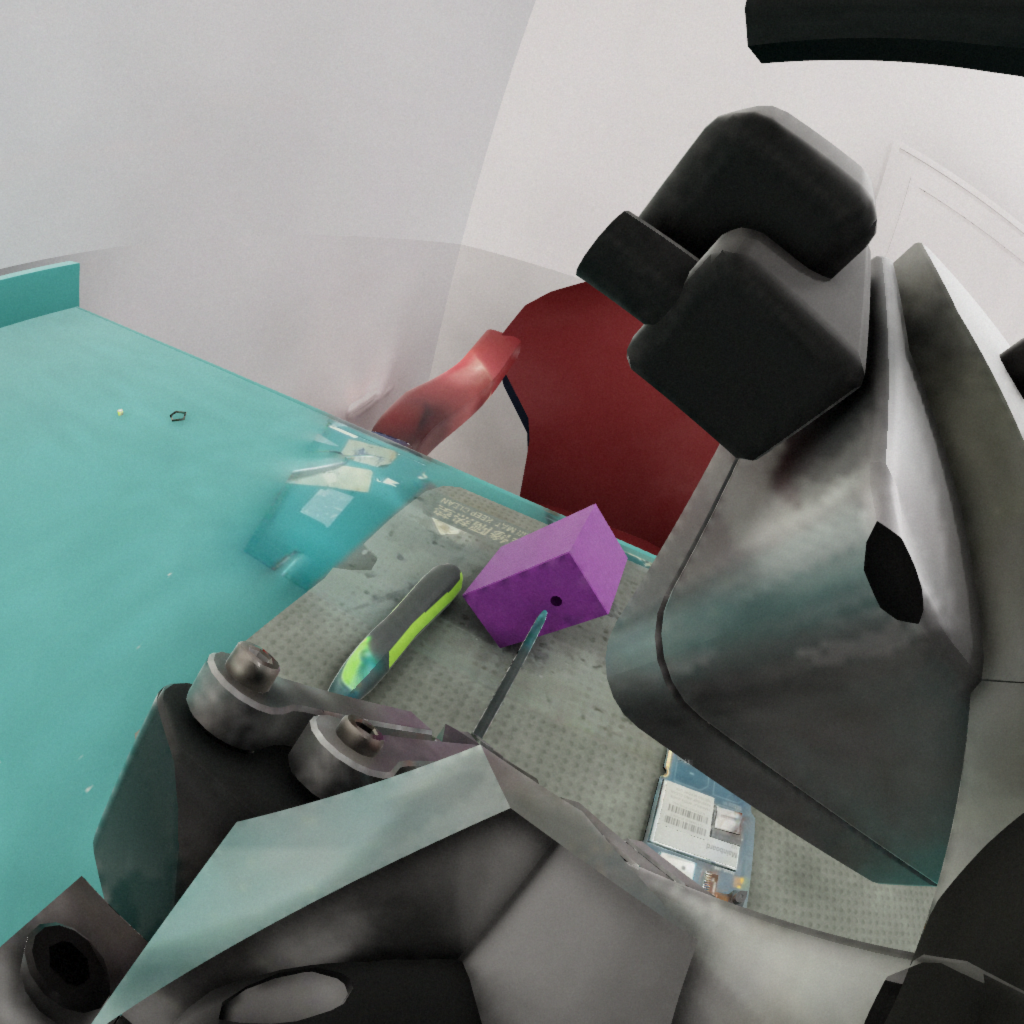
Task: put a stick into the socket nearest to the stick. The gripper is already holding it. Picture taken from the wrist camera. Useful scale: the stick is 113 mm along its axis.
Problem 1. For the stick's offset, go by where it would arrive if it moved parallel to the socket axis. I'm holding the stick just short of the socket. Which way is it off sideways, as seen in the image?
Left.
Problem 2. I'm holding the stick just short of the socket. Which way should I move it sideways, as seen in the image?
Right.
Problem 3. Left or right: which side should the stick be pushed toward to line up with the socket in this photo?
right
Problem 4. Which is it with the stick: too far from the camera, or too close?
Too far from the camera, 2.1 mm.
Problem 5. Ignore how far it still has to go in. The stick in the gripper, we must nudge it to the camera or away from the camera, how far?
To the camera, 2.1 mm.
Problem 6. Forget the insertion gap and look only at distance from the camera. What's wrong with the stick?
Too far from the camera.
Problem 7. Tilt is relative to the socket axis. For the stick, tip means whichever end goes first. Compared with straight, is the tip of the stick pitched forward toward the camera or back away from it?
The tip is pitched forward toward the camera.
